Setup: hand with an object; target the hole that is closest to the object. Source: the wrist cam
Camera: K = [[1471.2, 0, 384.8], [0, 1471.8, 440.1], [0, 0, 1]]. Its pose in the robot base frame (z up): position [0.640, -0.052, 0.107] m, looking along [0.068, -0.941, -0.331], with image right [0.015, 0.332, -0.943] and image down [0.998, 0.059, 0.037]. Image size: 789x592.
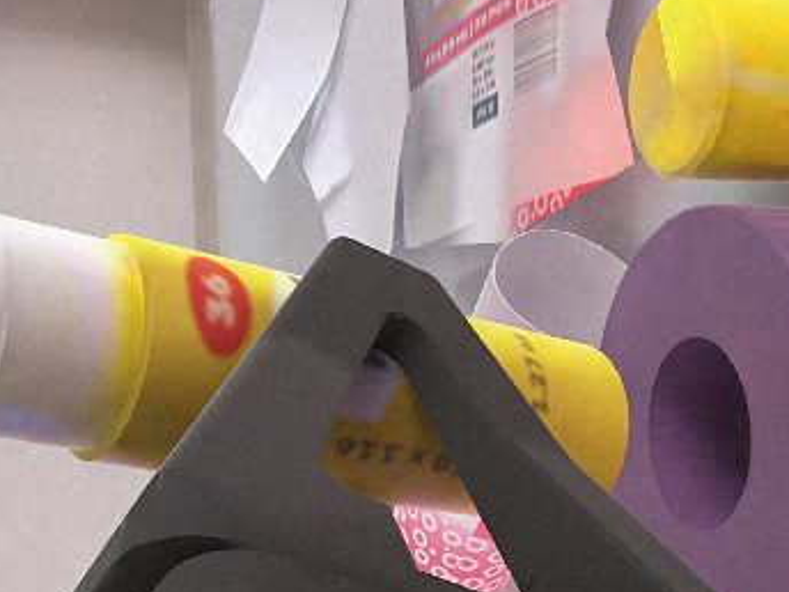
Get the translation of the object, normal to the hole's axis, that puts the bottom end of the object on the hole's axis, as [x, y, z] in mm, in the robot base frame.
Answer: [0.3, 2.1, 0.0]
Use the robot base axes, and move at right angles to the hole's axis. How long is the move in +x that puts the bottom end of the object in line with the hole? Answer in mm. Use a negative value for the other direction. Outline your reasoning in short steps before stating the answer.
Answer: Move down in the image ≈ 0.5 mm, along [1.00, 0.07, 0.00]
Move away from the camera ≈ -2.1 mm, along [0.07, -1.00, 0.00]
x: 0.5 × 1.0 + -2.1 × 0.07 = 0.4 mm
=> 0.4
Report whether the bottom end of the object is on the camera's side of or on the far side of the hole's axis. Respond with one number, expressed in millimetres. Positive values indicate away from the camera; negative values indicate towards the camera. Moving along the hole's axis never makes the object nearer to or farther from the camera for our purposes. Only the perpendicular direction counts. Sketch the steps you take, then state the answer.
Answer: Leading end at (567,436), hole at (696,434)
Gap along the axis ≈ 18.5 mm
Pushed straight in, it lands at (688,431)
Its miss has a component of 7.9 px away from the camera
Scale that way ≈ 3.85 px/mm
Offset = 7.9 / 3.85 = 2.1 mm
=> 2.1
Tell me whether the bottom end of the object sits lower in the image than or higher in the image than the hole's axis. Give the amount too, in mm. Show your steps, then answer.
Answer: Leading end at (567,436), hole at (696,434)
Gap along the axis ≈ 18.5 mm
Pushed straight in, it lands at (688,431)
Its miss has a component of 3.3 px up in the image
Scale that way ≈ 7.29 px/mm
Offset = 3.3 / 7.29 = 0.5 mm
=> higher, 0.5 mm
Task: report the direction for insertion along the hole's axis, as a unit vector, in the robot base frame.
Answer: [0.00, 0.00, -1.00]
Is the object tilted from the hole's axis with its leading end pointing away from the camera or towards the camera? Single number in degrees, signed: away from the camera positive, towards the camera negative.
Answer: 16
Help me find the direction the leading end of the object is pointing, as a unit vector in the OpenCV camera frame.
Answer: [0.81, 0.14, 0.56]
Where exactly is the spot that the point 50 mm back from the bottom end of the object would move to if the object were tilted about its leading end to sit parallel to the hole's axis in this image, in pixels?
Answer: (199,450)
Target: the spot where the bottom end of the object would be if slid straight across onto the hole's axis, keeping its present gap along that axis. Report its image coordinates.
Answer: (574,439)
